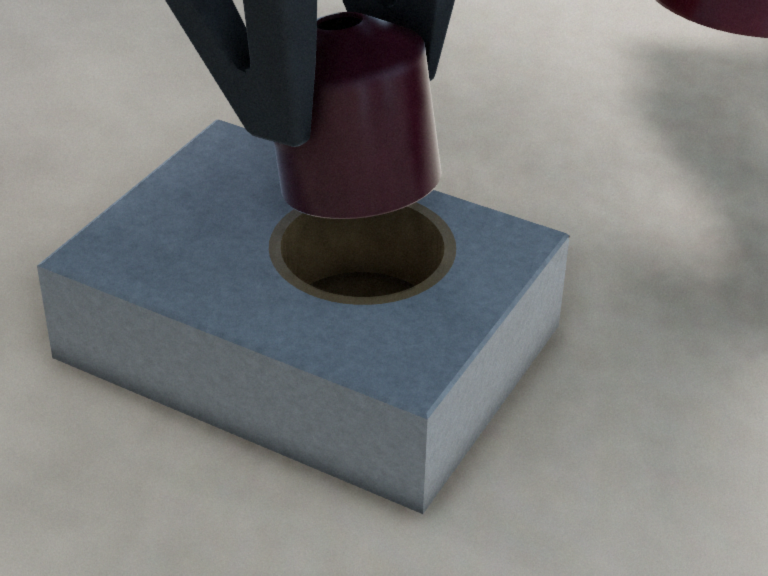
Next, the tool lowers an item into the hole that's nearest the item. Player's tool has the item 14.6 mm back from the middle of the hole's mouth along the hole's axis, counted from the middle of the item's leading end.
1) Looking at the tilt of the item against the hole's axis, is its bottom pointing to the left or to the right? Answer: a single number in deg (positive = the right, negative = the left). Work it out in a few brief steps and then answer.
Bottom at [361, 181]
30 mm back along its center line: [340, 30]
If it were straight, that would be at [362, 40]
The difference has a component of 22.8 px to the left
At about 5.66 px/mm, that's 22.8 / 5.66 = 4.0 mm
Its tail end leans asin(4.0 / 30) = 8° that way, so its bottom points to the right
So: 8
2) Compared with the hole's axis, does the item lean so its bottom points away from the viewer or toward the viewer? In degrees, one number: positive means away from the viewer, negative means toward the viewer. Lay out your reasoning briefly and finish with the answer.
If it were straight, the item would be seen about 55° from end-on
It's seen about 64° from end-on
Its tail end leans 64 - 55 = 9° away from the viewer, so its bottom points toward the viewer
So: -9
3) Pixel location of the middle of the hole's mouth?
[362, 245]
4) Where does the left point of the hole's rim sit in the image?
[280, 244]
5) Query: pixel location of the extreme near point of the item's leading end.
[359, 219]
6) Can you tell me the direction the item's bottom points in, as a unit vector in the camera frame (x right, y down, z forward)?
[0.12, 0.86, 0.50]
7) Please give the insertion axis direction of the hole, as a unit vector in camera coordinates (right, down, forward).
[-0.02, 0.78, 0.63]
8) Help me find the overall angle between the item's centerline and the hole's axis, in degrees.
12 degrees
